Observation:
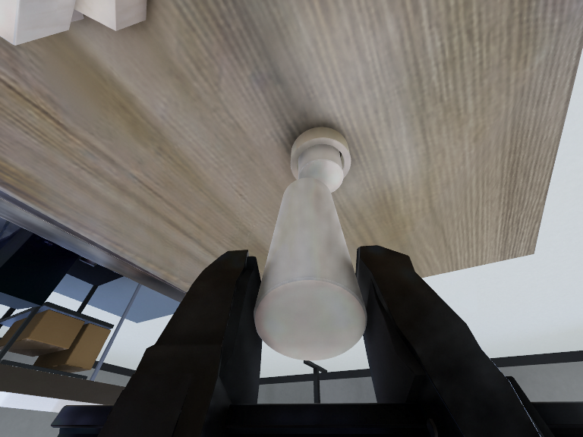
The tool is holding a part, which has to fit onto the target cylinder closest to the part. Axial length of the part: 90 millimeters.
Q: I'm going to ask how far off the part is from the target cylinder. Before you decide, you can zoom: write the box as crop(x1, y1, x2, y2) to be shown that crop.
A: crop(140, 87, 490, 437)
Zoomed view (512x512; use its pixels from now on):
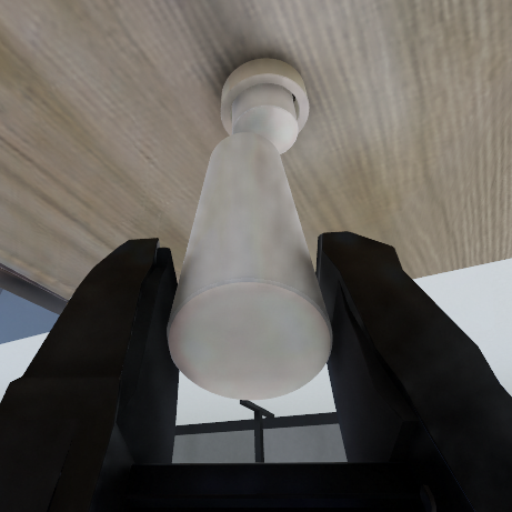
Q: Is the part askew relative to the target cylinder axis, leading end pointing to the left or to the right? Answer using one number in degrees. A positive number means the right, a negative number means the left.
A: -1
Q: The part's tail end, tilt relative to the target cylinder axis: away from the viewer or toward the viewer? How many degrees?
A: Toward, 22°
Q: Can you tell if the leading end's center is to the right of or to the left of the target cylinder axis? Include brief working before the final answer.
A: Leading end at (245, 167), target cylinder at (264, 134)
Gap along the axis ≈ 18.0 mm
Pushed straight on, it lands at (244, 139)
Its miss has a component of 20.5 px to the left
Scale that way ≈ 2.29 px/mm
Offset = 20.5 / 2.29 = 9.0 mm
So: Left
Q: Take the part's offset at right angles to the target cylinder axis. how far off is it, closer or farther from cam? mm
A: farther, 2.4 mm
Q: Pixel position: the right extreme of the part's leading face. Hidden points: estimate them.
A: (281, 165)
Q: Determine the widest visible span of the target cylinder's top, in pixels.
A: 67 px
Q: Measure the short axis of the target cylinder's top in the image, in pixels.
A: 53 px
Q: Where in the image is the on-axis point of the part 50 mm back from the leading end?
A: (246, 230)
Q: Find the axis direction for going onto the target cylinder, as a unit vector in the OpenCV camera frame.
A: [0.03, -0.73, 0.69]
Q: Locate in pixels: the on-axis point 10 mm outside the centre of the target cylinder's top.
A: (266, 149)
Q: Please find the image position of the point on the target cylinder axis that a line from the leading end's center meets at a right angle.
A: (267, 162)
